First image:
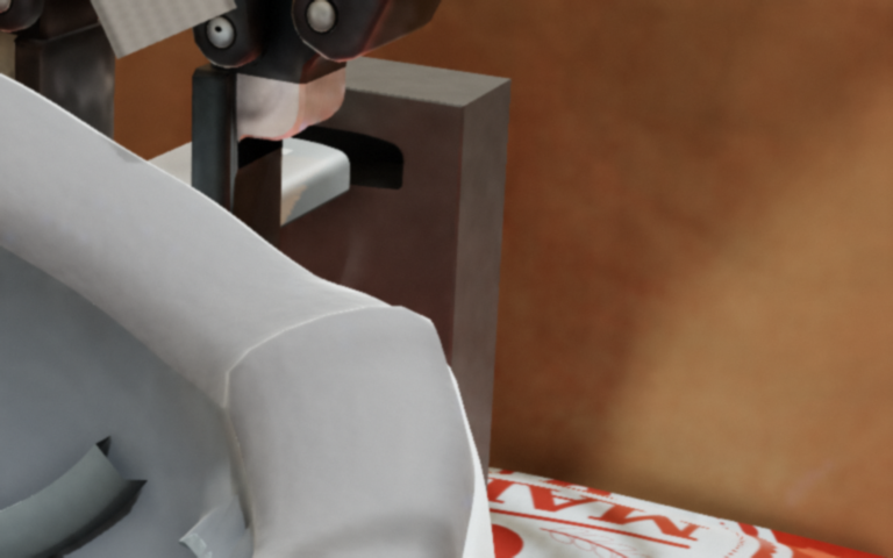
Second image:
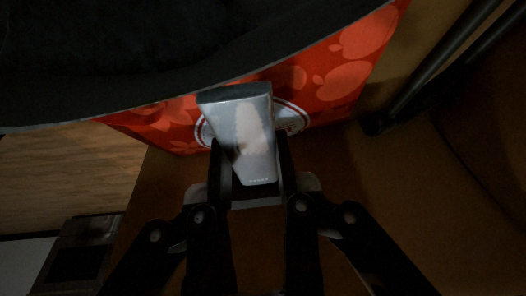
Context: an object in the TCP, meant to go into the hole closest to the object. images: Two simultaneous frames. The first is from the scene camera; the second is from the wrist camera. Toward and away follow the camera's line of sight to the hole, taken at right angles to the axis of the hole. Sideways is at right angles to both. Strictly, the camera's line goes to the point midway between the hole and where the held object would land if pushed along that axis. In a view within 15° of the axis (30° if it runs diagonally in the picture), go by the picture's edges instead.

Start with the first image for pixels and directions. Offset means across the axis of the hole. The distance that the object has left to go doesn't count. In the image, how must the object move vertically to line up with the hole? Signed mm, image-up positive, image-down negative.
-4 mm
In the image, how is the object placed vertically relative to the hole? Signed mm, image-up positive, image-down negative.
+4 mm
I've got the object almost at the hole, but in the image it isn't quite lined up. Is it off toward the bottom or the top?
top
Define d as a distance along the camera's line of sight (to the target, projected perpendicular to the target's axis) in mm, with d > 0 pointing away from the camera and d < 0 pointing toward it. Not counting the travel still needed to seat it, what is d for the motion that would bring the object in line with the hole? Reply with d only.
-4
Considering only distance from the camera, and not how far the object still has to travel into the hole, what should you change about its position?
Move it closer to the camera
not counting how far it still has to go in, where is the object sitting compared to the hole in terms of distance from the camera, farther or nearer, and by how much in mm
farther, 4 mm
